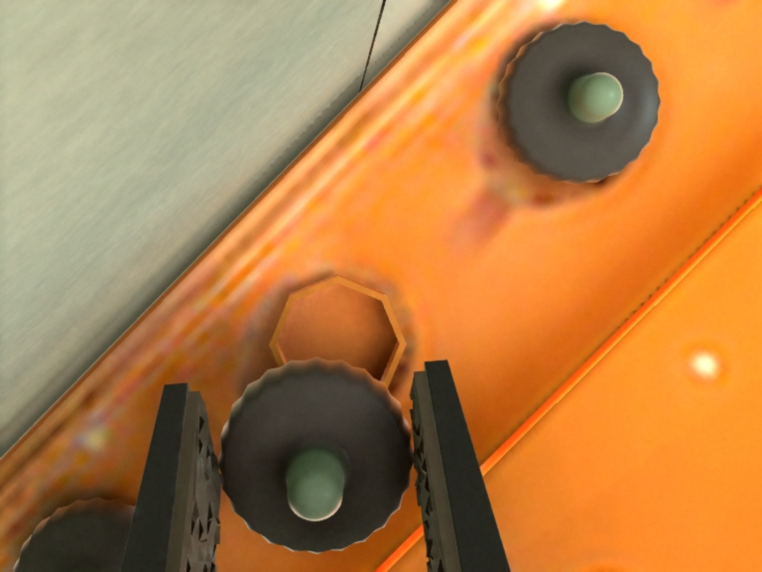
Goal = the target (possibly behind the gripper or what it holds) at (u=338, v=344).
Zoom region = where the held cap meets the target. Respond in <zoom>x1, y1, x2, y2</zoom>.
<zoom>100, 182, 490, 572</zoom>
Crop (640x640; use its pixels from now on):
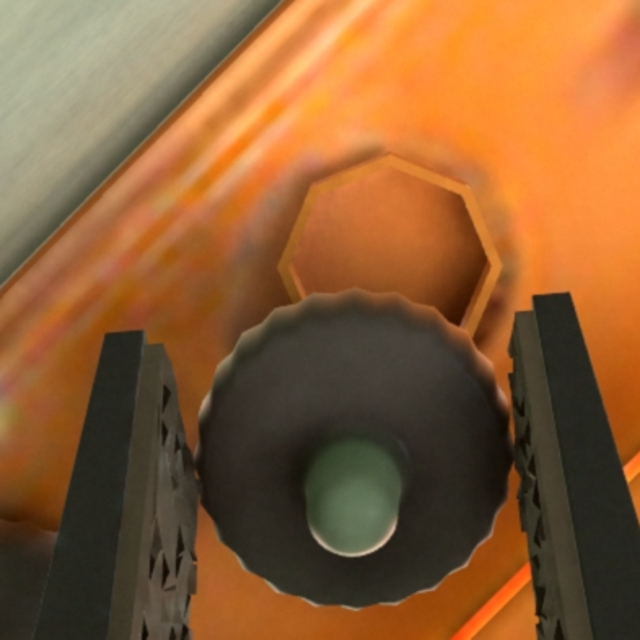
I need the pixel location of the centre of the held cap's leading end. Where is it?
(356, 434)
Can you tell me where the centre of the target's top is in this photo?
(390, 266)
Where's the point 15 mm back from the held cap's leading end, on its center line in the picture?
(353, 486)
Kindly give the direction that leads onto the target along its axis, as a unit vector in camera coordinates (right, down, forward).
[-0.06, -0.09, 0.99]
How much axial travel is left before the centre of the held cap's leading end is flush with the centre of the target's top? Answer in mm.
Can't tell exactly when looking along the axis: probably 20 to 41 mm. A look from the side would help.
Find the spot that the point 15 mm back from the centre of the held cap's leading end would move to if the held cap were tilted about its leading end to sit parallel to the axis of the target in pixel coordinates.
(354, 472)
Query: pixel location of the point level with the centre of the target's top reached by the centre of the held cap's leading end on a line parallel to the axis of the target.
(359, 371)
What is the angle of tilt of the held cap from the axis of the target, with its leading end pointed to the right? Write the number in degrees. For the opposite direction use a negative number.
0
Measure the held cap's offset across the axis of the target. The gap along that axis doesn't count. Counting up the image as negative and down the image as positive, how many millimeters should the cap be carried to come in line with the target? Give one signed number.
-14 mm
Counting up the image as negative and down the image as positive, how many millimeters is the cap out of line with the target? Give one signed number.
+14 mm
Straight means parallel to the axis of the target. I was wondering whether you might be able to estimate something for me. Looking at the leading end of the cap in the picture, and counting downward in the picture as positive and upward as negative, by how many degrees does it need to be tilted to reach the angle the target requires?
+6°
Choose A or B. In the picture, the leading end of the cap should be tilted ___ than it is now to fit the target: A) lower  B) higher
A
